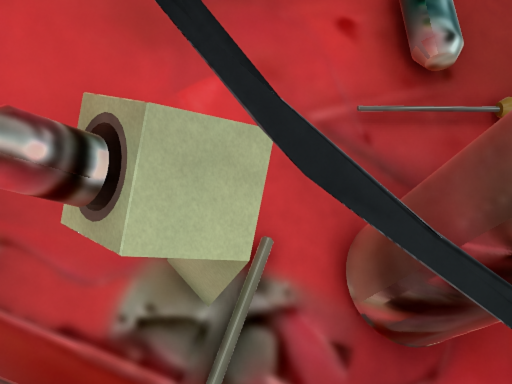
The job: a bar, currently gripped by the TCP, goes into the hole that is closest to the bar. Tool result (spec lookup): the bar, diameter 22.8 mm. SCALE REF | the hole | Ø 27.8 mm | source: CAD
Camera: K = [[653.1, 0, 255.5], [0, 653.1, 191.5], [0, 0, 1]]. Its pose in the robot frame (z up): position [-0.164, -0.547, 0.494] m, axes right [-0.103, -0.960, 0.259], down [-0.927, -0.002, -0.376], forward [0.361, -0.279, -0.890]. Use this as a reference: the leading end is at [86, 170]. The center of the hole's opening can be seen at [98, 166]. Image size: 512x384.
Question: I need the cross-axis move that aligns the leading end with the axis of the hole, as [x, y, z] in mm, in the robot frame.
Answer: [1.6, -0.1, 0.5]

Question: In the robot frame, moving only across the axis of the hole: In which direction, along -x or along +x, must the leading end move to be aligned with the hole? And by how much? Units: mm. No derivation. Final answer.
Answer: +x, 2 mm

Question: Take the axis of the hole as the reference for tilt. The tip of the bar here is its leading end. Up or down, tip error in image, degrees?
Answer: Down 7°

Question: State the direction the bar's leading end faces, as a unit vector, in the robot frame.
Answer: [-0.01, -0.84, -0.55]

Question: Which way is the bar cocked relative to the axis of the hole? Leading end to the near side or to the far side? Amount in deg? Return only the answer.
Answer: far side, 5 degrees

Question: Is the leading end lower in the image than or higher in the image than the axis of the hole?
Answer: lower

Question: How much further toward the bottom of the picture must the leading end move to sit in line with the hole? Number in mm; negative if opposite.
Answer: -2

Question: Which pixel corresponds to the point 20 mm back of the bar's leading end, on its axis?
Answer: [26, 153]

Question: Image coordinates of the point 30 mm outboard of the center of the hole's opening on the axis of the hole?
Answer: [2, 153]

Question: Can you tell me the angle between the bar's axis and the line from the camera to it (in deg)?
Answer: 59 degrees

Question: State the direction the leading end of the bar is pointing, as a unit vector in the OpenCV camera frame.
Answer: [0.66, 0.22, 0.72]

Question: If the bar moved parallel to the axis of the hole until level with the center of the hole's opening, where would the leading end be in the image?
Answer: [98, 172]

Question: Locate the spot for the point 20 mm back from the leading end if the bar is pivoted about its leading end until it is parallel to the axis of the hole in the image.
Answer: [22, 162]

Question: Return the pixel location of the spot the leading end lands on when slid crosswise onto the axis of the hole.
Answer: [86, 165]

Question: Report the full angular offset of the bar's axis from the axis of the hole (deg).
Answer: 9 degrees
